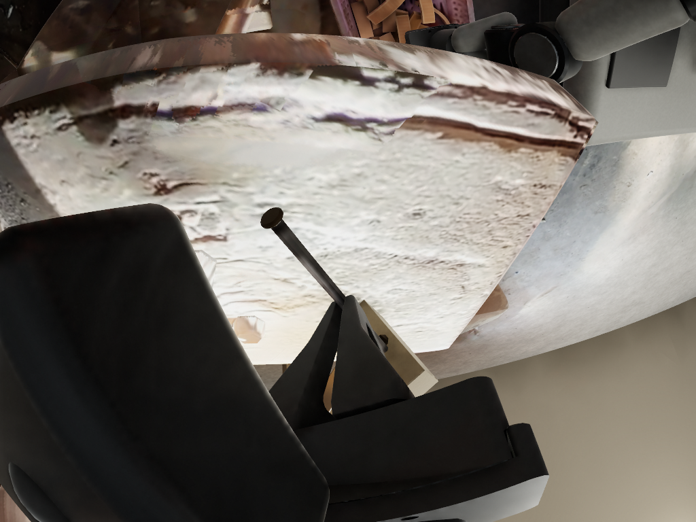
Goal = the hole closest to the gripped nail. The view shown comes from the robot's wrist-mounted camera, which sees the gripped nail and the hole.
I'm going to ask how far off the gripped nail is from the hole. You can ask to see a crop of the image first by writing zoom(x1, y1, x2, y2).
zoom(330, 290, 430, 390)
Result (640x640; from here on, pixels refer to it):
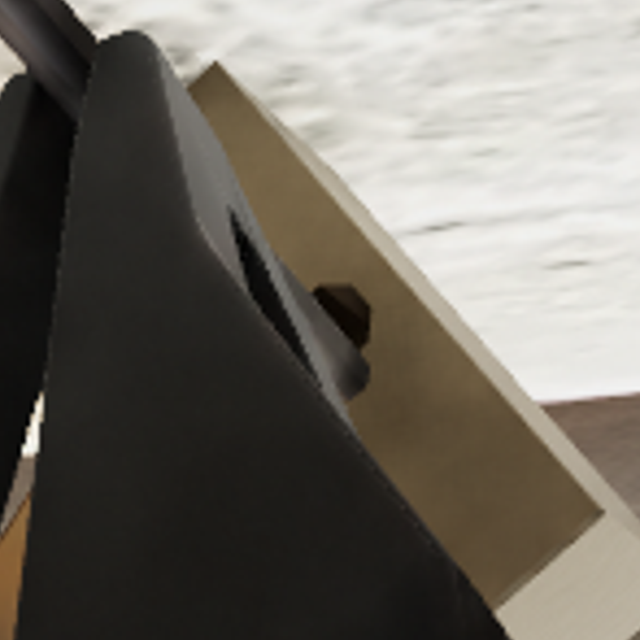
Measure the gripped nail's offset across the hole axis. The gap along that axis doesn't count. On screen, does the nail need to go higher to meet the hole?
Yes
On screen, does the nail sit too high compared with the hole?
No
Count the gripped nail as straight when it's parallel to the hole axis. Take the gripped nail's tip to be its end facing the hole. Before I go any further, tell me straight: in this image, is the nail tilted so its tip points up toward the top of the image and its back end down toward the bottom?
No
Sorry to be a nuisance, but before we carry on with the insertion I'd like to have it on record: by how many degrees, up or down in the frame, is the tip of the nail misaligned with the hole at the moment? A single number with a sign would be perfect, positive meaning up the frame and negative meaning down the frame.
-4°
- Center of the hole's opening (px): (330, 325)
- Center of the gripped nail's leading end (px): (345, 377)
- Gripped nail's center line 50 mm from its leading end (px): (132, 134)
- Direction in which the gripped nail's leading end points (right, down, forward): [0.40, 0.56, 0.72]
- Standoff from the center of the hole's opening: 4.2 mm
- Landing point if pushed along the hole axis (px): (362, 390)
